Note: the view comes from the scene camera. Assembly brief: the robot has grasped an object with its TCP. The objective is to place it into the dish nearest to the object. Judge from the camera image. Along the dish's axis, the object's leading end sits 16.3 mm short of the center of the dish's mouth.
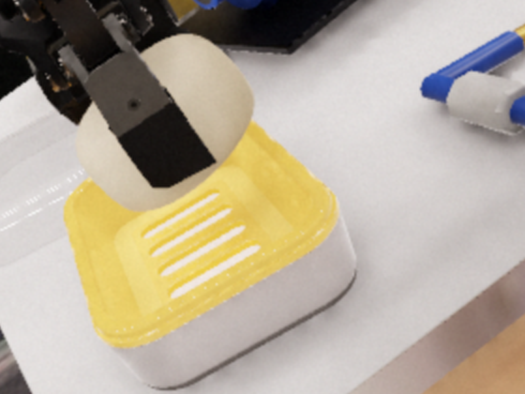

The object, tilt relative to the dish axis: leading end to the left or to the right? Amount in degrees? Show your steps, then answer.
Leading end at x=187, y=149
10 mm back along its center line: x=170, y=131
If it were straight, that would be at x=175, y=128
The difference has a component of 5.9 px to the left
At about 2.68 px/mm, that's 5.9 / 2.68 = 2.2 mm
Its top leans asin(2.2 / 10) = 13° that way, so its leading end points to the right
Final answer: Right, 13 degrees
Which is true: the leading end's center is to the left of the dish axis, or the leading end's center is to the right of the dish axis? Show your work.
Leading end at x=187, y=149, dish at x=172, y=199
Gap along the axis ≈ 16.3 mm
Pushed straight in, it lands at x=206, y=181
Its miss has a component of 37.9 px to the right
Scale that way ≈ 2.56 px/mm
Offset = 37.9 / 2.56 = 14.8 mm
Final answer: Right
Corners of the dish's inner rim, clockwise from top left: x=66, y=194, x=217, y=102, x=329, y=208, x=110, y=335
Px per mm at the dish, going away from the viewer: 1.2
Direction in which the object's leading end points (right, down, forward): [0.69, 0.62, 0.37]
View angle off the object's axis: 66 degrees
